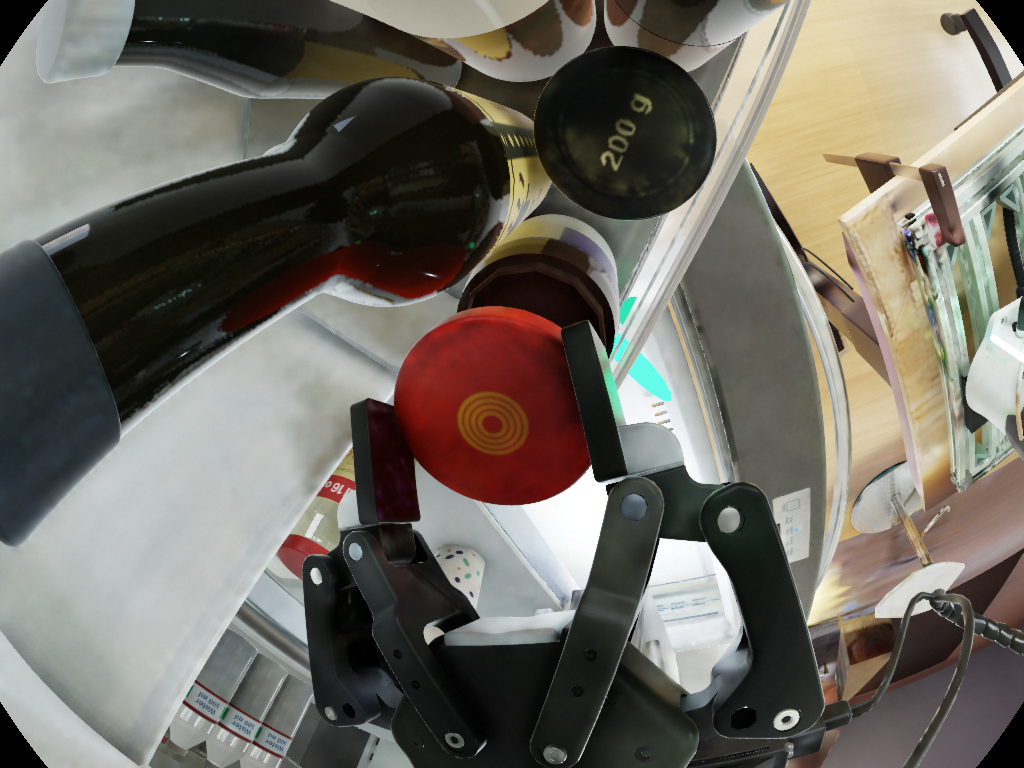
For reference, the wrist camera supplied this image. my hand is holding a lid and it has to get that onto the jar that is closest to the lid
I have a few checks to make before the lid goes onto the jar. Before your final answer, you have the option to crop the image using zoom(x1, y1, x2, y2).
zoom(310, 180, 650, 520)
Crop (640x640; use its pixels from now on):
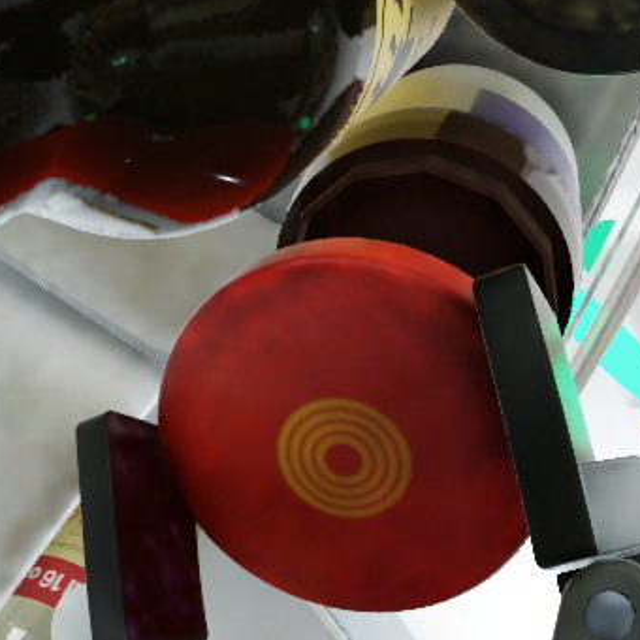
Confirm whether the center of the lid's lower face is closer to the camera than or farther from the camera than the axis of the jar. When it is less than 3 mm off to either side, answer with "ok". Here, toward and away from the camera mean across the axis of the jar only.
farther
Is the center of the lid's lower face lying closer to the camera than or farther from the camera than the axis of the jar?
farther
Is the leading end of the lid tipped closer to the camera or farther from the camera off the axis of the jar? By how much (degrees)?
6.9° farther
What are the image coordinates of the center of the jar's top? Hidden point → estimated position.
(414, 301)
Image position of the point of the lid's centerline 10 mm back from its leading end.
(344, 457)
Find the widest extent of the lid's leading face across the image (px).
384
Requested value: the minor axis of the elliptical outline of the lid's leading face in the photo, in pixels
332
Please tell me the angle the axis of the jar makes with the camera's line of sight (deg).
27.8
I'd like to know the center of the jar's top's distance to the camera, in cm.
15.7 cm
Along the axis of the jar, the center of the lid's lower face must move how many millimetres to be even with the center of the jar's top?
37.5 mm
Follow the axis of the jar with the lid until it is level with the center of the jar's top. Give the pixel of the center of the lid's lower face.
(403, 323)
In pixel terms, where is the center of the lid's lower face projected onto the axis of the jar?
(371, 401)
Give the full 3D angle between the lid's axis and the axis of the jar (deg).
7.0
